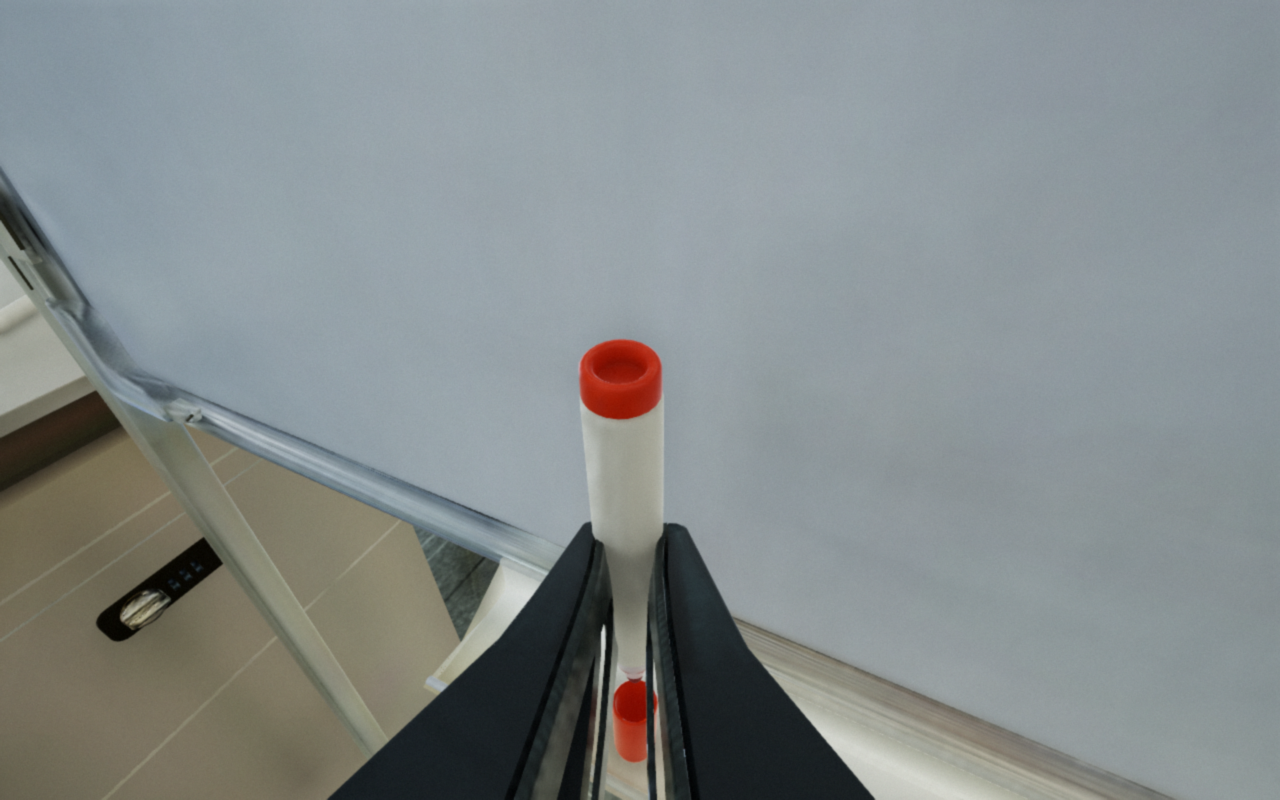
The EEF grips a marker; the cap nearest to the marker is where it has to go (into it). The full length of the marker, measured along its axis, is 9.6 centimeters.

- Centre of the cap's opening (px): (634, 701)
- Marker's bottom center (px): (634, 679)
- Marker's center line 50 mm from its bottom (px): (629, 566)
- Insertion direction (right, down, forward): [0.01, 0.78, 0.63]
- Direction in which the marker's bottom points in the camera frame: [0.01, 0.73, 0.69]
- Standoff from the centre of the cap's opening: 3 mm
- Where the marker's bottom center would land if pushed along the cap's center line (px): (635, 685)
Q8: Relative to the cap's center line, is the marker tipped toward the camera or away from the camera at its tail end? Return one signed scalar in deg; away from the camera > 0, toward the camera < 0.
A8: -4
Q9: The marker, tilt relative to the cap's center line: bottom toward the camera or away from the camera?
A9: Away
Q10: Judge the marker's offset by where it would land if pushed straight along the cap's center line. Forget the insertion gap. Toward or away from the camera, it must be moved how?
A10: Toward the camera
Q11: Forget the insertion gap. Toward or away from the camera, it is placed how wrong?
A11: Too far away from the camera
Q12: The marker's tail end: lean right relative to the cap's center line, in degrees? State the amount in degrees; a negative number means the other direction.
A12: 0
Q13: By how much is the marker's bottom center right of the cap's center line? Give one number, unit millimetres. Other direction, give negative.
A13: 0
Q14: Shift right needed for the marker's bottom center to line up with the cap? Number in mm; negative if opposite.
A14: 0
